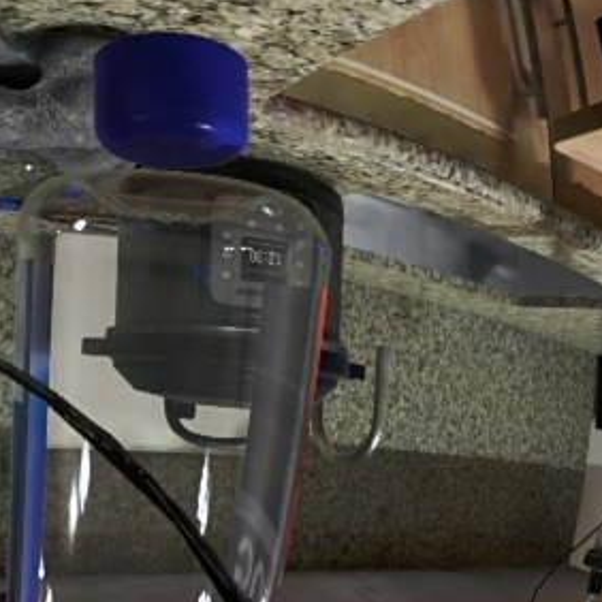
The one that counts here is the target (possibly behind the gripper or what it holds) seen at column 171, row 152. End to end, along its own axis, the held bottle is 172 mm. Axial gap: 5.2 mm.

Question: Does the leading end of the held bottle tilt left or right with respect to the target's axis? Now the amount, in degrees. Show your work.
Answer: Leading end at [171, 187]
50 mm back along its center line: [156, 415]
If it were straight, that would be at [163, 420]
The difference has a component of 7.4 px left
At about 4.65 px/mm, that's 7.4 / 4.65 = 1.6 mm
Its rear end leans asin(1.6 / 50) = 2° that way, so its leading end points right
So: 2 degrees right
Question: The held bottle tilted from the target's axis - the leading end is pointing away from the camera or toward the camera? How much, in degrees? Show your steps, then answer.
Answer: If it were straight, the held bottle would be seen about 74° from end-on
It's seen about 82° from end-on
Its rear end leans 82 - 74 = 8° away from the camera, so its leading end points toward the camera
So: 8 degrees toward
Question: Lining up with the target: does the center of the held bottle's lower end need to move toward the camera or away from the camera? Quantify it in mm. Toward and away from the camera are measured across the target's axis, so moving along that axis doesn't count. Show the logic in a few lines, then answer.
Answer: Leading end at [171, 187], target at [171, 152]
Gap along the axis ≈ 5.2 mm
Pushed straight on, it lands at [171, 164]
Its miss has a component of 12.2 px away from the camera
Scale that way ≈ 1.46 px/mm
Offset = 12.2 / 1.46 = 8.4 mm
So: 8.4 mm toward
